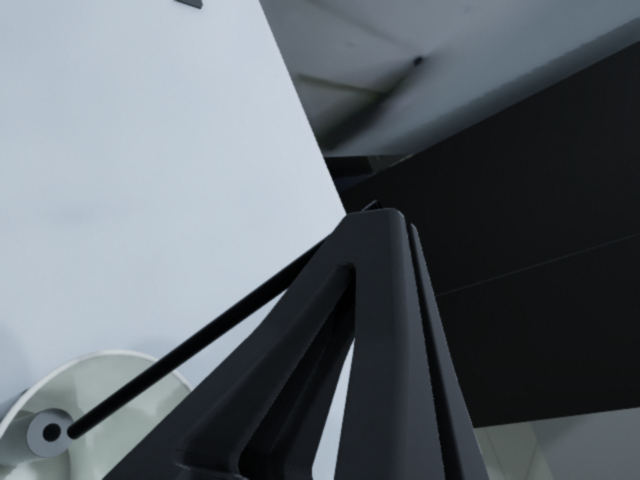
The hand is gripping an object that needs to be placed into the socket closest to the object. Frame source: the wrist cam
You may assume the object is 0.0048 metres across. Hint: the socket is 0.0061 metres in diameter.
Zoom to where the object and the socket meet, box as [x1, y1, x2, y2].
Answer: [0, 320, 160, 480]
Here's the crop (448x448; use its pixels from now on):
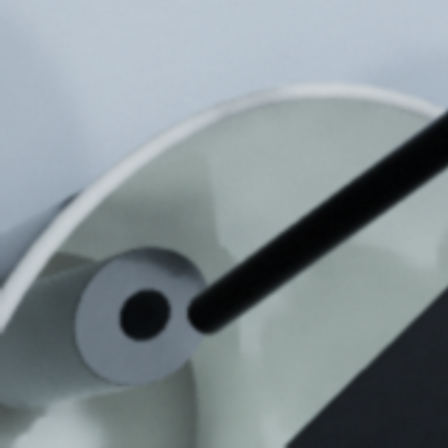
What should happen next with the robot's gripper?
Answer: Tilt the object's back end 16 degrees down in the image and 11 degrees toward the camera, pivoting on its leading end. Shift the object 1.6 mm up in the image and 5.7 mm away from the camera. Then push it straight in.
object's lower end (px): [208, 313]
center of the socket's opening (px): [145, 314]
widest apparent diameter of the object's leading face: 44 px
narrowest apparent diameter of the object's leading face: 40 px
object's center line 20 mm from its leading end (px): [321, 231]
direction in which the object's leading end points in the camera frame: [-0.76, 0.56, 0.31]
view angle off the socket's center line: 23 degrees
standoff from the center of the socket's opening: 28.9 mm
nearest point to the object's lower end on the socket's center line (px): [256, 286]
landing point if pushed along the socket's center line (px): [98, 340]
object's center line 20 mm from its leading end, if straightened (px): [299, 291]
